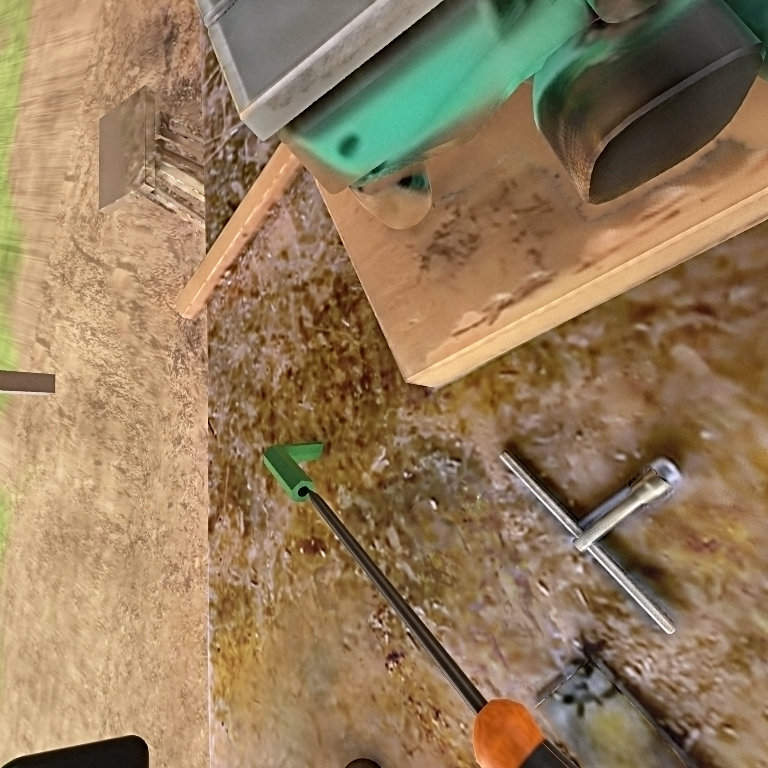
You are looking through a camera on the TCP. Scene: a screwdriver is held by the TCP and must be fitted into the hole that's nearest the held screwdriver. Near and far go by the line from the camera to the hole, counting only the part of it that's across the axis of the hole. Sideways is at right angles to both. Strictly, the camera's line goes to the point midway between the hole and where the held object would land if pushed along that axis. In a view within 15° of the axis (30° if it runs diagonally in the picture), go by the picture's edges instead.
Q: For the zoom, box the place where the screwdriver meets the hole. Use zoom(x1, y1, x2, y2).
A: zoom(270, 460, 370, 560)
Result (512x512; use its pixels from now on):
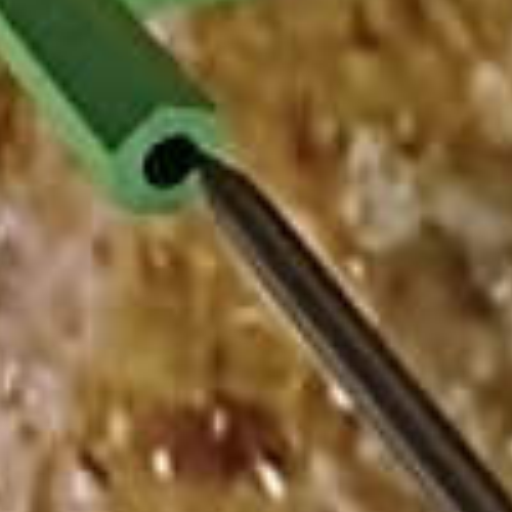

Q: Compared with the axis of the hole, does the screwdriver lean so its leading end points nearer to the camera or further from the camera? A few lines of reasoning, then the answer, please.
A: If it were straight, the screwdriver would be seen about 40° from end-on
It's seen about 48° from end-on
Its rear end leans 48 - 40 = 8° further from the camera, so its leading end points nearer to the camera
Answer: Nearer

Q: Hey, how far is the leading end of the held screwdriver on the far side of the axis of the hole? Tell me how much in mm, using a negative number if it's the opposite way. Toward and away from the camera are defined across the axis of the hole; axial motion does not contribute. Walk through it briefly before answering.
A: Leading end at (196, 153), hole at (170, 161)
Gap along the axis ≈ 3.6 mm
Pushed straight in, it lands at (182, 136)
Its miss has a component of 11.2 px nearer to the camera
Scale that way ≈ 7.3 px/mm
Offset = 11.2 / 7.3 = 1.5 mm
Answer: -1.5

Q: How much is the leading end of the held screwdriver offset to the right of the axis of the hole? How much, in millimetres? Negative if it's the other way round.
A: 2.6

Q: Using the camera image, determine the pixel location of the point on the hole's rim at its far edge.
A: (185, 179)

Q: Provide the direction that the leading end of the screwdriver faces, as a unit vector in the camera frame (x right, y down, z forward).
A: [-0.59, -0.41, 0.70]

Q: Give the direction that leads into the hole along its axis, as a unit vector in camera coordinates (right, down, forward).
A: [-0.55, -0.30, 0.78]

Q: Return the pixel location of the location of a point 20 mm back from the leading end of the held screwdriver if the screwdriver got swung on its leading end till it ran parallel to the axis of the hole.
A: (282, 253)
